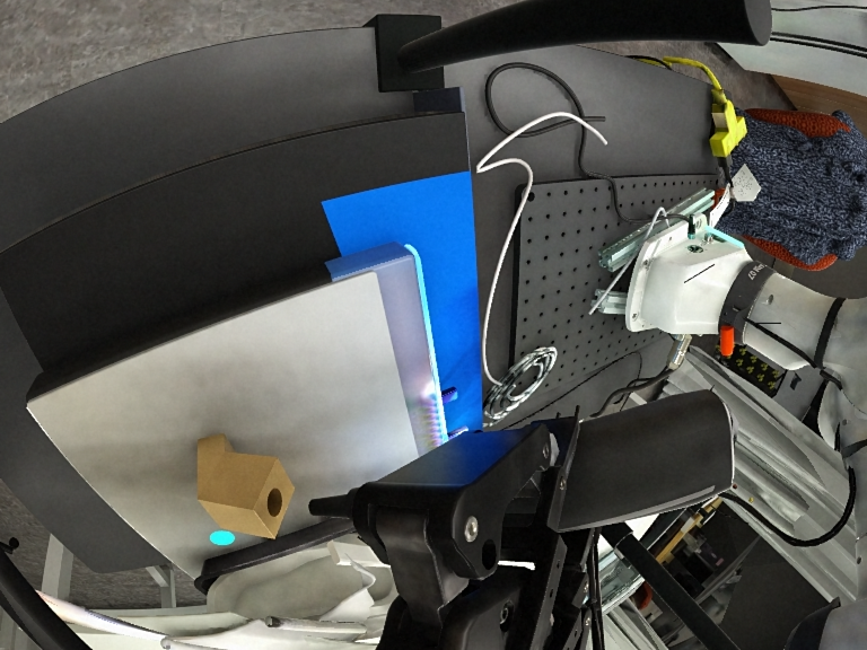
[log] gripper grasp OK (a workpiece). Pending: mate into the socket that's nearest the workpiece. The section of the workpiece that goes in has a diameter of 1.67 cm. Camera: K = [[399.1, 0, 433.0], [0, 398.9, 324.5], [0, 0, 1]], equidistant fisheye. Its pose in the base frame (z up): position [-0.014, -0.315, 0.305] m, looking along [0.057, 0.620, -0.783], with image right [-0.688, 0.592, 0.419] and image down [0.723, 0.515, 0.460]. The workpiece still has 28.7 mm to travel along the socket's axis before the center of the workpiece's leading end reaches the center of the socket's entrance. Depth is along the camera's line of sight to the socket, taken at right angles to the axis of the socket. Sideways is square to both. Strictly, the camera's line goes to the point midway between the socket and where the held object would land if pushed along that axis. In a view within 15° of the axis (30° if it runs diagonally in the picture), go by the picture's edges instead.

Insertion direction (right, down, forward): [-0.99, 0.05, 0.13]

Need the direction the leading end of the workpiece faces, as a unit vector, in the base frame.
[0.83, -0.21, -0.51]
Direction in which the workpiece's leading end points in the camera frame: [-0.91, 0.26, 0.32]

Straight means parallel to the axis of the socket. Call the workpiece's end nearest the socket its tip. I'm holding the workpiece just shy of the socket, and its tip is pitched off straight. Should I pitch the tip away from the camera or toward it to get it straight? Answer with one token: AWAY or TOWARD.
TOWARD

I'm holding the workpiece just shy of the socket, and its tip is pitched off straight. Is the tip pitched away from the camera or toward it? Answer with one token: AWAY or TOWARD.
AWAY
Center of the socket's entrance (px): [274, 502]
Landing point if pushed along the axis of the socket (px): [271, 502]
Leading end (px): [314, 507]
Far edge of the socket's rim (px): [282, 503]

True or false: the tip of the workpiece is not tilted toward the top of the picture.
True

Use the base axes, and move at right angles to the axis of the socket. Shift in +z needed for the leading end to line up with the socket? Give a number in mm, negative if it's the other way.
-1.8

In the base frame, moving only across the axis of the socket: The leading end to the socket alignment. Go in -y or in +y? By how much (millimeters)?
+y, 3.4 mm
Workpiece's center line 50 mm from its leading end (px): [389, 503]

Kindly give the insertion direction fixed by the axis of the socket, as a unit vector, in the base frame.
[0.73, -0.48, -0.49]
